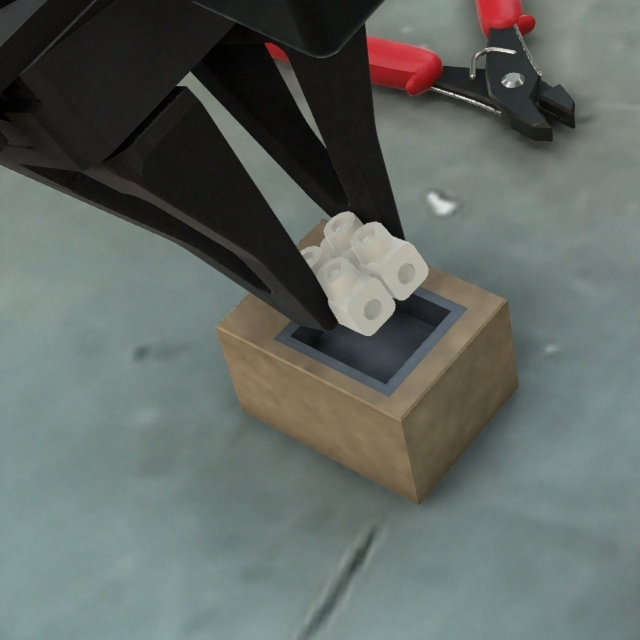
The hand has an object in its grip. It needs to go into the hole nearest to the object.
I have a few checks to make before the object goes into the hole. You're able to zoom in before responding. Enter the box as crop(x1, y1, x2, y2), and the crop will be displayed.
crop(240, 230, 500, 490)
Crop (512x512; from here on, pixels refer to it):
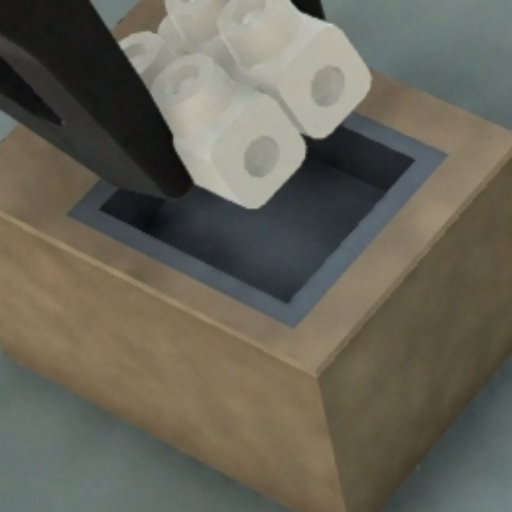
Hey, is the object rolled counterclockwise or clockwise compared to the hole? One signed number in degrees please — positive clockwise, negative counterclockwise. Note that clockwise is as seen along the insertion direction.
10
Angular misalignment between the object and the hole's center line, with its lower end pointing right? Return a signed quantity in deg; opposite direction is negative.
19
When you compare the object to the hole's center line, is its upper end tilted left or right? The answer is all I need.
left
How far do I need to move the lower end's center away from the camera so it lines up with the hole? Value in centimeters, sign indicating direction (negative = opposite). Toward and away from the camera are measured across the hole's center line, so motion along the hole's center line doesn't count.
-0.12
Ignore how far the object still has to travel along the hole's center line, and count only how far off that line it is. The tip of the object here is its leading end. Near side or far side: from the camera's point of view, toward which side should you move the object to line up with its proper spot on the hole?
Near side
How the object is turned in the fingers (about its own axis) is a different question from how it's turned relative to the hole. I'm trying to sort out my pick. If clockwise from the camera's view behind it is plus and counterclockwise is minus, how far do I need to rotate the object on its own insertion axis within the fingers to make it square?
-5°
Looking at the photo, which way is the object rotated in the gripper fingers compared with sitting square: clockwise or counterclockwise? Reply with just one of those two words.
clockwise
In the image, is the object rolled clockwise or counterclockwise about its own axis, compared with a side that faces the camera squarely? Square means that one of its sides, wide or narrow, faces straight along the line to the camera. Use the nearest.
counterclockwise
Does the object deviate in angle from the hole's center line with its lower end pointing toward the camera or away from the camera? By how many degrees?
10° toward
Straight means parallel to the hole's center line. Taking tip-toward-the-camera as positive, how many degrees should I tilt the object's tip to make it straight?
-10 degrees
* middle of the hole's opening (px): (256, 184)
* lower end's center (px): (253, 122)
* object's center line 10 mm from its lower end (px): (209, 61)
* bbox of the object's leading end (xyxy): [134, 35, 376, 216]
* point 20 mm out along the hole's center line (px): (229, 63)
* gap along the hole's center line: 0.88 cm
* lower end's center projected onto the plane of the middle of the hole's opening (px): (264, 175)
